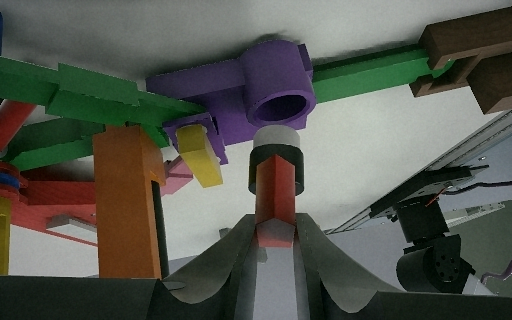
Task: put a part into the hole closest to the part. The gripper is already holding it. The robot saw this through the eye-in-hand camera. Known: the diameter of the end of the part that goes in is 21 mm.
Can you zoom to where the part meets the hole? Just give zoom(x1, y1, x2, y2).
zoom(180, 70, 380, 270)
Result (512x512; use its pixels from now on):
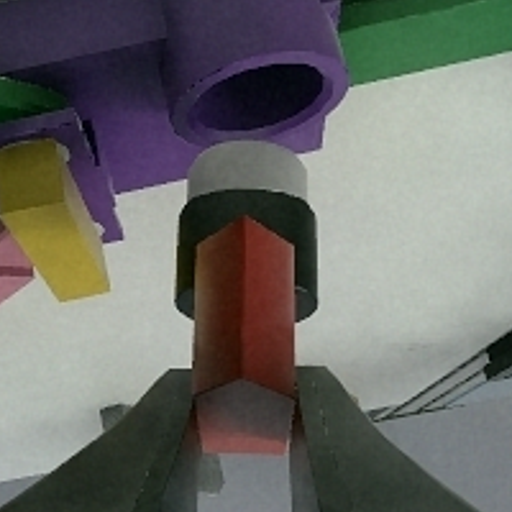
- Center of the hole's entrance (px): (260, 105)
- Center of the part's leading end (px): (247, 166)
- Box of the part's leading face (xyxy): [190, 136, 305, 192]
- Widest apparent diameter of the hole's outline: 145 px
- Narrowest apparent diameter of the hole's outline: 67 px
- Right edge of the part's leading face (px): (305, 162)
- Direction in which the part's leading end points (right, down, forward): [0.04, -0.91, 0.42]
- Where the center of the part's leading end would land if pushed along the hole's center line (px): (232, 104)
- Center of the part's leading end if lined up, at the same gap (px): (276, 166)
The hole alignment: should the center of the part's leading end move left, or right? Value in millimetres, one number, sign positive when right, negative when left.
+5.0
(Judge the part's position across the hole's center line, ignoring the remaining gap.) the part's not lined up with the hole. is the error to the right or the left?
to the left
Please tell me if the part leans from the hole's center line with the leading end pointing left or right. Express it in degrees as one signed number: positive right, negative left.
+13
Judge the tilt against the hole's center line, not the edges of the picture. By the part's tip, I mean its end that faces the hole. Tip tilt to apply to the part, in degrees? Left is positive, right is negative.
+13°
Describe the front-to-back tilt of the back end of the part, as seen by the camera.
Leaning toward the camera
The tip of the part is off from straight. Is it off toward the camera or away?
away
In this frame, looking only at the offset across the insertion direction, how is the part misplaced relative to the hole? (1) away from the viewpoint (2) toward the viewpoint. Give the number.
2
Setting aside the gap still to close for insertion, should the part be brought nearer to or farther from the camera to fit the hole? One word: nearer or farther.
farther
